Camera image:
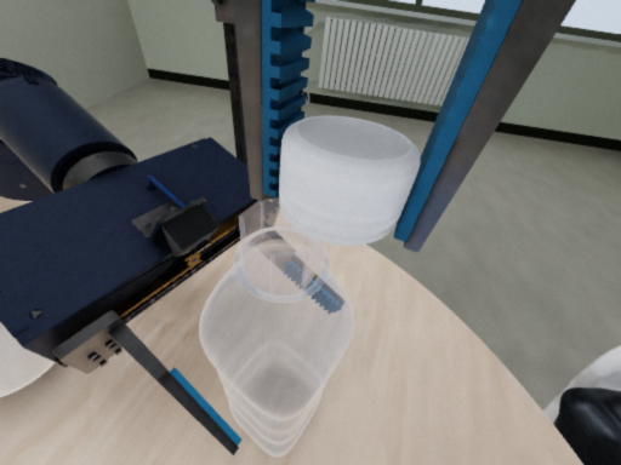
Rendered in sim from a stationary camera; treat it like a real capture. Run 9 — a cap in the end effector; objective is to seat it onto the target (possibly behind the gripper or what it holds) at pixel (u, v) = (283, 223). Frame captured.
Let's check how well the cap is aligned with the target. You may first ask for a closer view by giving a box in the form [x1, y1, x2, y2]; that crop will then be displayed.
[170, 20, 460, 310]
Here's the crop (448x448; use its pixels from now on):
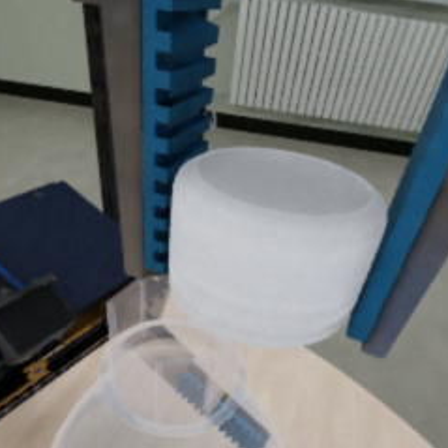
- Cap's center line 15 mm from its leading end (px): (274, 219)
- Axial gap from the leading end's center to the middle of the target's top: 8 mm
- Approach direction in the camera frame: [-0.10, 0.71, 0.70]
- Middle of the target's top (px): (175, 314)
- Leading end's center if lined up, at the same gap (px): (176, 284)
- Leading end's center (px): (257, 295)
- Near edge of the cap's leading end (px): (257, 353)
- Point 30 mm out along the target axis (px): (181, 163)
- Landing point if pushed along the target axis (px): (250, 324)
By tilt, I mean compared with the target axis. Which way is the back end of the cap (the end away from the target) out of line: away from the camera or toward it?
Away from the camera
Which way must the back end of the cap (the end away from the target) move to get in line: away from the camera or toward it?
Toward it
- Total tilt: 5°
